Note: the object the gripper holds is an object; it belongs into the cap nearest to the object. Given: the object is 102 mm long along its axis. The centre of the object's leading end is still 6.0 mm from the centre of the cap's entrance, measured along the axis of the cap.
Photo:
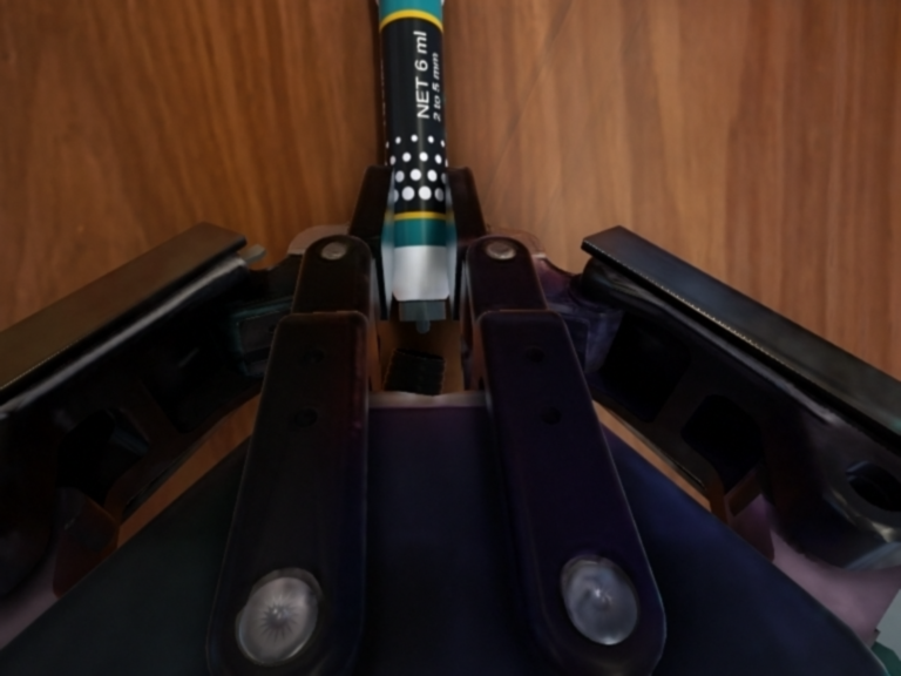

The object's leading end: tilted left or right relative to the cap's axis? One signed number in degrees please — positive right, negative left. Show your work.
Leading end at [423, 333]
50 mm back along its center line: [415, 148]
If it were straight, that would be at [459, 152]
The difference has a component of 44.2 px left
At about 3.72 px/mm, that's 44.2 / 3.72 = 11.9 mm
Its tail end leans asin(11.9 / 50) = 14° that way, so its leading end points right
=> 14

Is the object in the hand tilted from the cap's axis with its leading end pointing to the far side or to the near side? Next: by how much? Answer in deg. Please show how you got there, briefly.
If it were straight, the object would be seen about 86° from end-on
It's seen about 87° from end-on
Its tail end leans 87 - 86 = 1° to the far side, so its leading end points to the near side
=> Near side, 1°

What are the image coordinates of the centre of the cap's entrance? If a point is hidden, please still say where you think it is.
[419, 354]

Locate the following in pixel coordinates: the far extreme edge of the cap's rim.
[420, 351]

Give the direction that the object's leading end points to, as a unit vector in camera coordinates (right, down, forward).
[0.04, 1.00, 0.07]

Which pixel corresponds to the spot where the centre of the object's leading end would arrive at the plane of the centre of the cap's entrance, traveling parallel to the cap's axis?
[418, 354]

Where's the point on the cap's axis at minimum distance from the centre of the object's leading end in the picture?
[424, 333]
